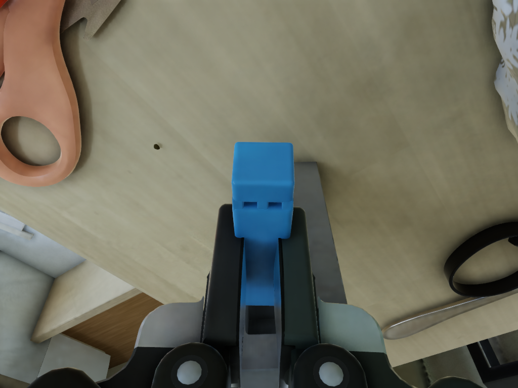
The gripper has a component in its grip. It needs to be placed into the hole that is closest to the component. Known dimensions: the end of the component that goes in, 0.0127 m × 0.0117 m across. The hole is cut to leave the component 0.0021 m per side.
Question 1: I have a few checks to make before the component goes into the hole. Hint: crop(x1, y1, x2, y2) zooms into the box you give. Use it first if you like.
crop(130, 148, 370, 388)
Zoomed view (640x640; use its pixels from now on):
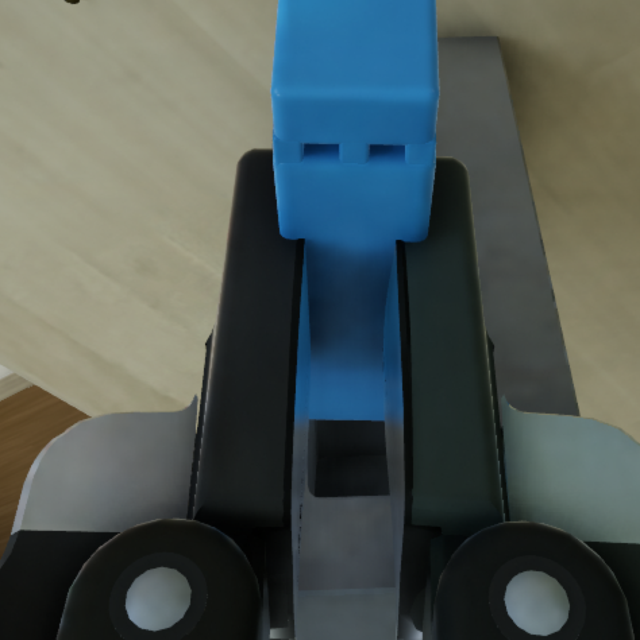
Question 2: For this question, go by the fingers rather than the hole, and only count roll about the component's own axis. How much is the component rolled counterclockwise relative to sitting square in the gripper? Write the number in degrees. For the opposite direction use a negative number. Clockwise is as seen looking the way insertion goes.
0
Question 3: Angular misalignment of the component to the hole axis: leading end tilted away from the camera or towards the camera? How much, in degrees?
Away, 10 deg
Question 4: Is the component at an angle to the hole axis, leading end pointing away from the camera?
Yes
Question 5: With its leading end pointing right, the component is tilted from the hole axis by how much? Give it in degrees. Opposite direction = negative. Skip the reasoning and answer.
-1
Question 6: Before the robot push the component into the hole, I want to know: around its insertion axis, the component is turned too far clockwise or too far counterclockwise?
Too far clockwise
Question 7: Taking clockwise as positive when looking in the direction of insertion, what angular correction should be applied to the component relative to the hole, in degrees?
-3°
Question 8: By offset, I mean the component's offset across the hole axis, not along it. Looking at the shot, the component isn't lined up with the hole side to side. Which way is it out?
Left
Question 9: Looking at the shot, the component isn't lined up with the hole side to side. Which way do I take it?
Right
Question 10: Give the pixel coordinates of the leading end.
[352, 377]
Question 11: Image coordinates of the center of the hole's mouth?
[374, 435]
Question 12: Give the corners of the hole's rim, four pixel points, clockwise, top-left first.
[307, 383], [436, 379], [448, 493], [307, 497]
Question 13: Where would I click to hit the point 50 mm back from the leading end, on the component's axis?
[358, 125]
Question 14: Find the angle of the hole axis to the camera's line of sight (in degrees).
30 deg
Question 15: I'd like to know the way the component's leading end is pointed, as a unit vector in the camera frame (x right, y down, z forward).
[0.00, 0.60, 0.80]
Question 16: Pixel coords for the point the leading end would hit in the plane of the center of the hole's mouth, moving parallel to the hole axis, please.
[353, 434]
